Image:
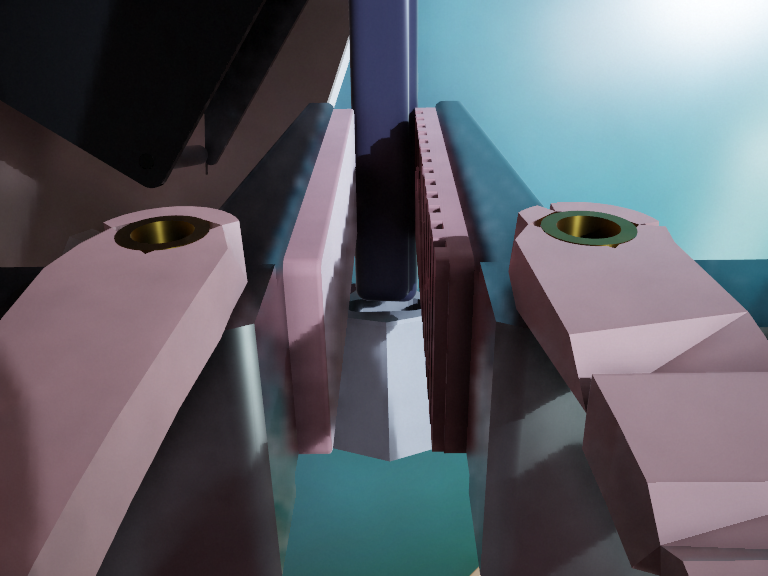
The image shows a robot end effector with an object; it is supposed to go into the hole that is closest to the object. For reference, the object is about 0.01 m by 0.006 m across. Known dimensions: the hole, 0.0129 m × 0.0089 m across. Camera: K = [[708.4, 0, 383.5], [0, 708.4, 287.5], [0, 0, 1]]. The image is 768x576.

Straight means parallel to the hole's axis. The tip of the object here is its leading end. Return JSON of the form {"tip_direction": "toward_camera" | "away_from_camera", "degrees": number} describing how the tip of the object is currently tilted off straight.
{"tip_direction": "away_from_camera", "degrees": 5}
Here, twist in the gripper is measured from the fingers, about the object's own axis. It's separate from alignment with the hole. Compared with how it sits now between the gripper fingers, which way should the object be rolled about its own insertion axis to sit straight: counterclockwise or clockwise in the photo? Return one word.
counterclockwise
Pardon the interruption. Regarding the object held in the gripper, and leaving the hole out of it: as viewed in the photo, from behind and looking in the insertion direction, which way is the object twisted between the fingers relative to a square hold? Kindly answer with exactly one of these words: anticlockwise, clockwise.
clockwise
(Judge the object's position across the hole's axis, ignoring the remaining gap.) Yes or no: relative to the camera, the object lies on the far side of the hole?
No
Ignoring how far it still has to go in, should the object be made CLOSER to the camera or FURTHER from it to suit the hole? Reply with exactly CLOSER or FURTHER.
FURTHER
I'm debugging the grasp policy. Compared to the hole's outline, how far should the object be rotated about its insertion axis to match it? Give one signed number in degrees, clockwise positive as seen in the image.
-8°
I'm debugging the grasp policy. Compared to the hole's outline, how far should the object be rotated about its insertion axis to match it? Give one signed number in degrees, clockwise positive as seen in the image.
-8°
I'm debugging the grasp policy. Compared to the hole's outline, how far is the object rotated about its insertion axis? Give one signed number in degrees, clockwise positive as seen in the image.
8°
